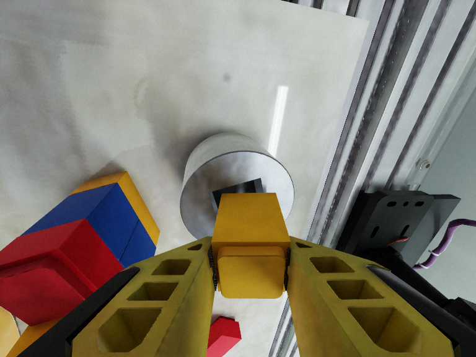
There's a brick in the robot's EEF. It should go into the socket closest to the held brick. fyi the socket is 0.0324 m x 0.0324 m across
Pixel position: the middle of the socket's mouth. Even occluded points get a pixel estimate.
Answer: (240, 206)
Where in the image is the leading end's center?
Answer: (249, 214)
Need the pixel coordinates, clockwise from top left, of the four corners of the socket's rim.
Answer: (208, 192), (260, 177), (268, 218), (221, 232)
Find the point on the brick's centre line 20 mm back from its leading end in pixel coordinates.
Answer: (249, 238)
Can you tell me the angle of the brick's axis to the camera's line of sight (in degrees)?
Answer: 37
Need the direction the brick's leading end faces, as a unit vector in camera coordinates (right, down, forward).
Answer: [0.03, -0.44, 0.90]
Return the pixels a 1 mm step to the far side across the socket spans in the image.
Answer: 1.3
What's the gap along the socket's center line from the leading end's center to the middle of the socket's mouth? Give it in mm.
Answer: 4.6 mm
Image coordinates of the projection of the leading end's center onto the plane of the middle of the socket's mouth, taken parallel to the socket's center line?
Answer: (247, 210)
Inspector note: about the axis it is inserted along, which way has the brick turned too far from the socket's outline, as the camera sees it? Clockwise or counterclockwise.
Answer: clockwise
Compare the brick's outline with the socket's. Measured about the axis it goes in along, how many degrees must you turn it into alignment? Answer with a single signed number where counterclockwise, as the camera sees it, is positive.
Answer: +10 degrees
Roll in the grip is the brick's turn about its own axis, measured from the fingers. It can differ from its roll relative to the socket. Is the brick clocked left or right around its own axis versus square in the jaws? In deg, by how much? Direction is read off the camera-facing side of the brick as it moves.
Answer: 0 degrees
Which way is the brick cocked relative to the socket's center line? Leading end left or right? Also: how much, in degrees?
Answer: 12 degrees right
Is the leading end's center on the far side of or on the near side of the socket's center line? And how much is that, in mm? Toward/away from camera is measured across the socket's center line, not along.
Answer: 4.9 mm to the far side
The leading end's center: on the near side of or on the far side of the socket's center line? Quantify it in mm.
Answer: 4.9 mm to the far side
